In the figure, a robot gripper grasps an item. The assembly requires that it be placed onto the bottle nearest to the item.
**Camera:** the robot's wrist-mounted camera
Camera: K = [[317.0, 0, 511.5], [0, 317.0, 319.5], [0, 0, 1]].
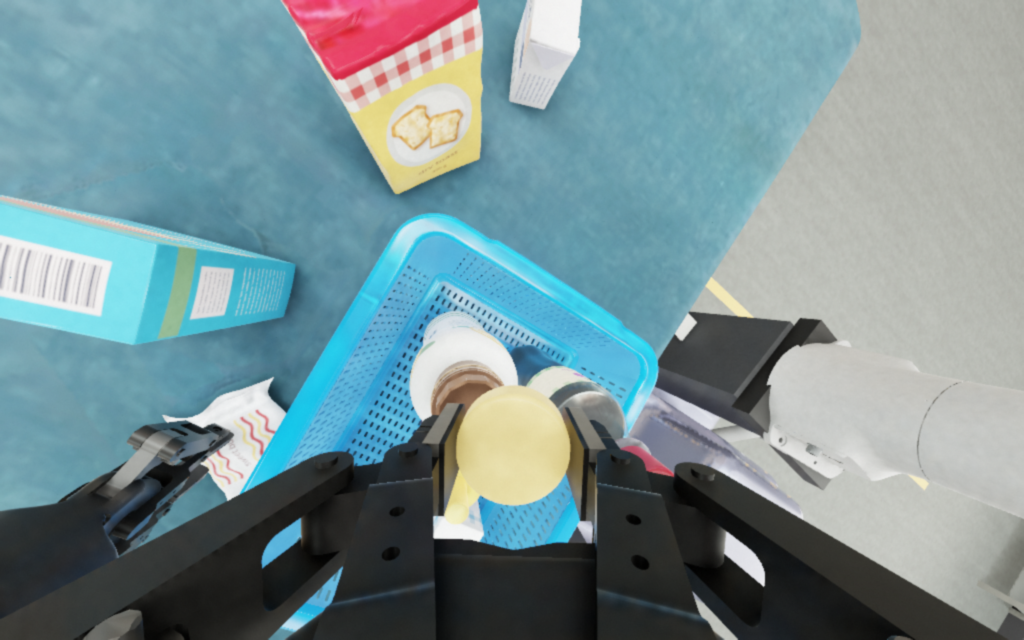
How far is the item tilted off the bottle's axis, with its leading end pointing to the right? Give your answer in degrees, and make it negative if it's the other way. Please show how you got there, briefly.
Leading end at (513, 434)
10 mm back along its center line: (512, 447)
If it were straight, that would be at (519, 447)
The difference has a component of 6.1 px to the left
At about 2.82 px/mm, that's 6.1 / 2.82 = 2.2 mm
Its tail end leans asin(2.2 / 10) = 13° that way, so its leading end points to the right
Answer: +13
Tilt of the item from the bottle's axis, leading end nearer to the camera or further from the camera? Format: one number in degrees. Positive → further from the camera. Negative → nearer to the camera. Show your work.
Leading end at (513, 434)
10 mm back along its center line: (512, 447)
If it were straight, that would be at (519, 447)
The difference has a component of 2.4 px nearer to the camera
At about 2.58 px/mm, that's 2.4 / 2.58 = 0.9 mm
Its tail end leans asin(0.9 / 10) = 5° that way, so its leading end points further from the camera
Answer: +5
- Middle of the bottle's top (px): (473, 415)
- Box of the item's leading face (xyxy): [461, 384, 565, 484]
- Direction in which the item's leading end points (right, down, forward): [0.02, -0.09, 1.00]
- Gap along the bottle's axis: 26.9 mm
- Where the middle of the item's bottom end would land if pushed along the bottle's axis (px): (500, 409)
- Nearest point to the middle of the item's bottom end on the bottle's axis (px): (479, 443)
